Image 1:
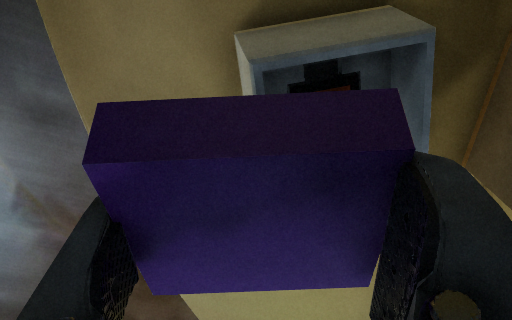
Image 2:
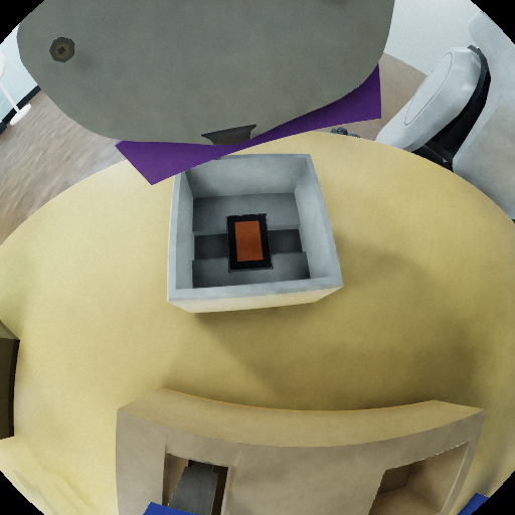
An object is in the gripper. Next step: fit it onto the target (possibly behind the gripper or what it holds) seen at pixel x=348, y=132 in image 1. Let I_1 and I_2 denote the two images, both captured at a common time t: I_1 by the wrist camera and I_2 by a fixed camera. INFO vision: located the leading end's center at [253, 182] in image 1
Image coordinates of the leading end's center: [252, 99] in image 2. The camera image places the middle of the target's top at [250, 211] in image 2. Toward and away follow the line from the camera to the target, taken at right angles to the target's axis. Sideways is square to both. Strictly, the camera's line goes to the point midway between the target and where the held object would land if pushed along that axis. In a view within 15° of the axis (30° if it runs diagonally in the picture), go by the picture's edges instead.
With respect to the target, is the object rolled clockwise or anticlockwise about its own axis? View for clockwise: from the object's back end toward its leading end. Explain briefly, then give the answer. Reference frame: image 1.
Across its leading end, its midline runs from [133, 187] to [375, 176]
Matched to the target, that would run from [135, 190] to [375, 173]
So it's rolled about 2° clockwise
Answer: Clockwise
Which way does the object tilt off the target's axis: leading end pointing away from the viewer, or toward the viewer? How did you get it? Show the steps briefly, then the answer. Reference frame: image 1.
Leading end at [253, 182]
10 mm back along its center line: [254, 213]
If it were straight, that would be at [260, 202]
The difference has a component of 9.1 px away from the viewer
At about 3.21 px/mm, that's 9.1 / 3.21 = 2.8 mm
Its back end leans asin(2.8 / 10) = 16° that way, so its leading end points toward the viewer
Answer: Toward
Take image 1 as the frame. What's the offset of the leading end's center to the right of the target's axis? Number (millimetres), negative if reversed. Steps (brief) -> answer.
Leading end at [253, 182], target at [348, 132]
Gap along the axis ≈ 22.7 mm
Pushed straight on, it lands at [242, 144]
Its miss has a component of 99.2 px to the left
Scale that way ≈ 3.15 px/mm
Offset = 99.2 / 3.15 = 31.5 mm
Answer: -31.5
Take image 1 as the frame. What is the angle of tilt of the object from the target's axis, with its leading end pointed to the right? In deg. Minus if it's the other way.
17
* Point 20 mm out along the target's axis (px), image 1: [371, 162]
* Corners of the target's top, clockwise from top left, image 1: [249, 62], [438, 28], [428, 188], [271, 221]
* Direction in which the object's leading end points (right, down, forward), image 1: [-0.02, -0.79, 0.62]
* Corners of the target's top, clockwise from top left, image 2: [175, 158], [311, 152], [345, 284], [165, 300]
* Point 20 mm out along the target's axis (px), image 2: [252, 173]
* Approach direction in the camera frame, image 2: [-0.06, 0.33, 0.94]
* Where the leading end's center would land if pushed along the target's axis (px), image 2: [250, 143]
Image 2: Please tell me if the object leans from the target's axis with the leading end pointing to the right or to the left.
Right
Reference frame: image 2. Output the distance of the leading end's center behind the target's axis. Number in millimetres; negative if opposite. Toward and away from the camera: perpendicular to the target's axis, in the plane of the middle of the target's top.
34.8
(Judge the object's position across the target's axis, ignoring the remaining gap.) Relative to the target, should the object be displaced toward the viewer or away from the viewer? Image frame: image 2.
Toward the viewer
